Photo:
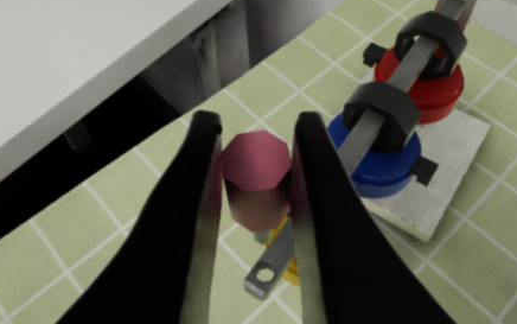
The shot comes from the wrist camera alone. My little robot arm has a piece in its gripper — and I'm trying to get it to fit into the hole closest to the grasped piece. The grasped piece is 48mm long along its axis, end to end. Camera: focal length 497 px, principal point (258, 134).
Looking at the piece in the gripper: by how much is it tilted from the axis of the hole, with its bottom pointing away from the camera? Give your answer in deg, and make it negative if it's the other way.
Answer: 1
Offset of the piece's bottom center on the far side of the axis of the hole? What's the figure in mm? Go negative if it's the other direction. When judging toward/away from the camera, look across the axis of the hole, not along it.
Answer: -0.6
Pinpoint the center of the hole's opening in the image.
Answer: (265, 271)
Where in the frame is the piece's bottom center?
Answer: (263, 241)
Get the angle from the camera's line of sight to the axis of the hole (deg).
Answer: 19 degrees
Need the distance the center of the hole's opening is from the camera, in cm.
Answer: 17.7 cm
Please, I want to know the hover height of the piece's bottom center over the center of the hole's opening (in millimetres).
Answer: 27.9 mm
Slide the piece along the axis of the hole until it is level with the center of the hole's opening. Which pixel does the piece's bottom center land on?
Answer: (264, 273)
